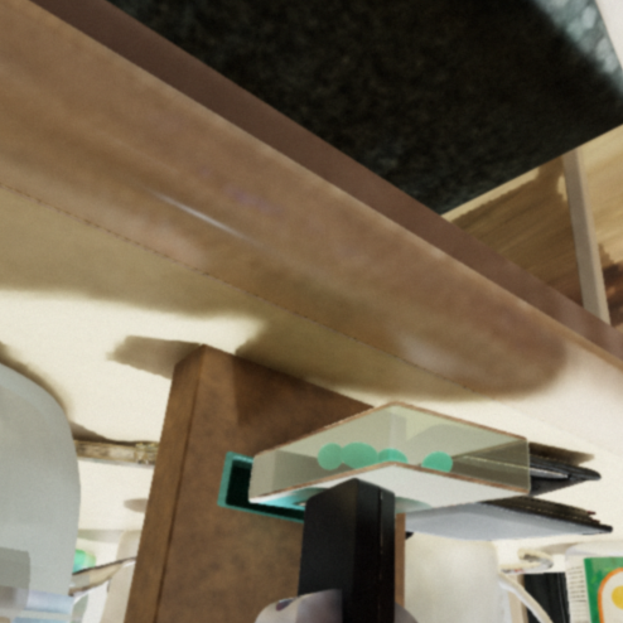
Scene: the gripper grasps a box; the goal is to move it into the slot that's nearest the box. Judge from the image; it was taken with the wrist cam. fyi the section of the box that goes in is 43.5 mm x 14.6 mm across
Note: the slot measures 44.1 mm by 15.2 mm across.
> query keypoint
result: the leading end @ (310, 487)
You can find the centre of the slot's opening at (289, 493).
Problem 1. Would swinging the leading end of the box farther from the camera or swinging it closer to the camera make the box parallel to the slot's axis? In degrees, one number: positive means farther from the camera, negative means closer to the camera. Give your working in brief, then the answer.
If it were straight, the box would be seen about 37° from end-on
It's seen about 31° from end-on
Its tail end leans 37 - 31 = 6° closer to the camera, so its leading end points farther from the camera
Answer: -6
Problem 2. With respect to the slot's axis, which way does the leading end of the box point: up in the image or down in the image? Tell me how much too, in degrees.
0°
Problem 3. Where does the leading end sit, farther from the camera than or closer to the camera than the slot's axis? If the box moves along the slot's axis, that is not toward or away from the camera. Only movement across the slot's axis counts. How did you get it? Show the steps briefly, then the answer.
Leading end at (310, 487), slot at (289, 493)
Gap along the axis ≈ 5.4 mm
Pushed straight in, it lands at (300, 490)
Its miss has a component of 11.6 px farther from the camera
Scale that way ≈ 2.53 px/mm
Offset = 11.6 / 2.53 = 4.6 mm
Answer: Farther
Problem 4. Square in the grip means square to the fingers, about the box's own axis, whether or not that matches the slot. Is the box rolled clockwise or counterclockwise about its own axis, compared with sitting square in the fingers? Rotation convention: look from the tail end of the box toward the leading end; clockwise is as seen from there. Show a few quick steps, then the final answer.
Across its leading end, its midline runs from (308, 510) to (311, 465)
Square in the fingers, that would run from (306, 510) to (314, 466)
So it's rolled about 8° counterclockwise
Answer: Counterclockwise
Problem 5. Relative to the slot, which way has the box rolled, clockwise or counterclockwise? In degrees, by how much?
Counterclockwise, 2°
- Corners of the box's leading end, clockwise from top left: (251, 453), (365, 475), (364, 519), (246, 501)
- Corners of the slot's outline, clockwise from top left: (231, 454), (343, 483), (341, 528), (224, 504)
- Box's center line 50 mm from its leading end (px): (411, 461)
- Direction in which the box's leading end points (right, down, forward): [-0.54, 0.28, 0.79]
